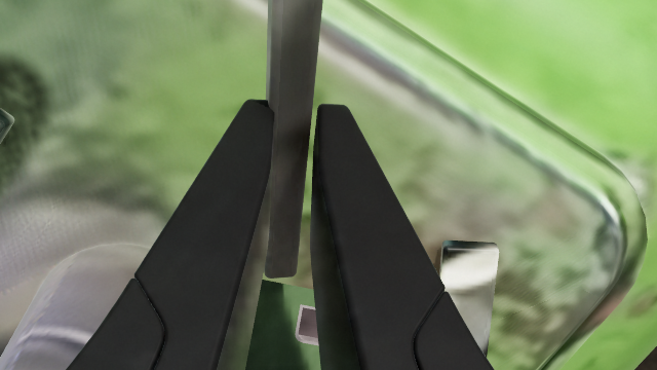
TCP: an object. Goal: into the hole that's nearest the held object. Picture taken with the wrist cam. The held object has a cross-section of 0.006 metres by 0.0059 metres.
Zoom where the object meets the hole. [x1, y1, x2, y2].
[160, 130, 400, 370]
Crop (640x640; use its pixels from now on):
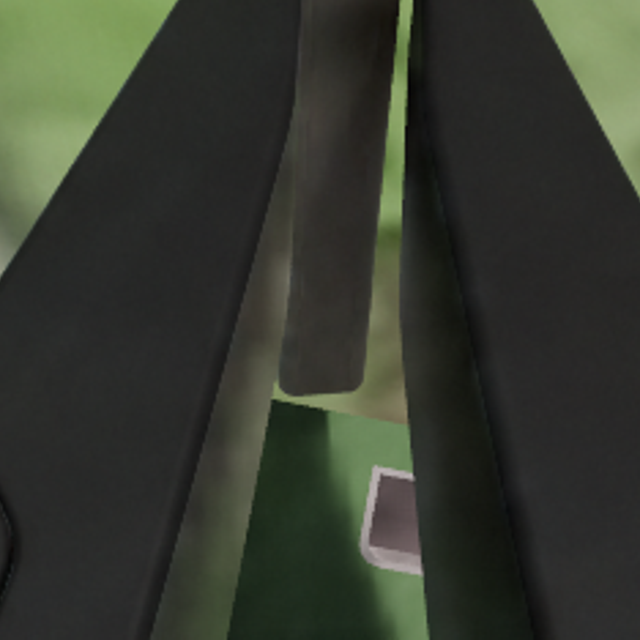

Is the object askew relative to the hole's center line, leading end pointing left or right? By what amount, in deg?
3.2° right

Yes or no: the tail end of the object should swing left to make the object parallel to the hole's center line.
No

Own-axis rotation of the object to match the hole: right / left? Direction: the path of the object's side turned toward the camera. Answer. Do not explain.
Left

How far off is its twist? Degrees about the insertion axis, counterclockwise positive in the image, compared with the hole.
+15.3

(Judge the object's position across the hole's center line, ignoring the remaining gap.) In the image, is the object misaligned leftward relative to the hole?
Yes

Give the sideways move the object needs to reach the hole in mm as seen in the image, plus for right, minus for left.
+9.4 mm

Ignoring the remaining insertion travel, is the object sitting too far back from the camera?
Yes.

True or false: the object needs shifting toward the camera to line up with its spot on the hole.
True

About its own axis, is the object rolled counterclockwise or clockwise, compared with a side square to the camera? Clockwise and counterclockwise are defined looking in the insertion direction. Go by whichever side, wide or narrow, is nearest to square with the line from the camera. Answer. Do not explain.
Counterclockwise
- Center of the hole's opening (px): [419, 523]
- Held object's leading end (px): [318, 364]
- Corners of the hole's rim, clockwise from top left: [380, 473], [472, 491], [460, 575], [365, 557]
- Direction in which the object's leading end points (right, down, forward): [-0.09, 0.62, 0.78]
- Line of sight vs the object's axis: 31.7°
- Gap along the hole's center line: 8.4 mm
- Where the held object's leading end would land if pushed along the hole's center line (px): [307, 425]
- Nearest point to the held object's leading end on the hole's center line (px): [435, 466]
